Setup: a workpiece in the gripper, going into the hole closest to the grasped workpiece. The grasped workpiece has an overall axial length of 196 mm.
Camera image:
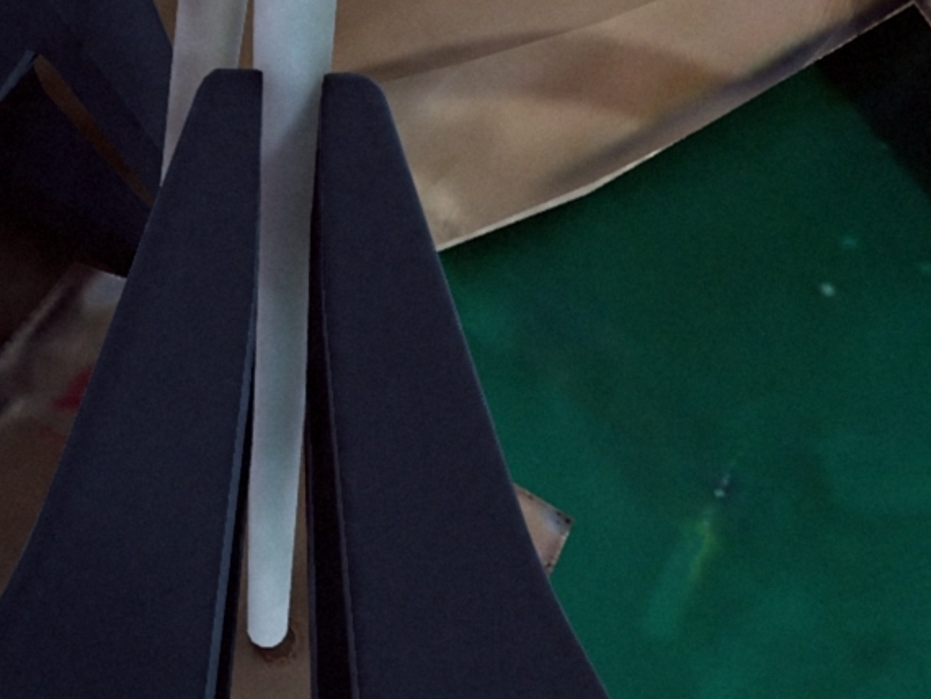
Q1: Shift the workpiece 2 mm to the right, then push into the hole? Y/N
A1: No. Tilt the workpiece's top 4° to the right, pivoting on its lower end. Then make that move, and guide it straight in.
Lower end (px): [267, 628]
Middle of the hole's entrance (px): [277, 639]
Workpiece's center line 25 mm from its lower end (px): [270, 552]
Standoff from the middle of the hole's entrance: 5 mm
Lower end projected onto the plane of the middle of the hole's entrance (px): [264, 639]
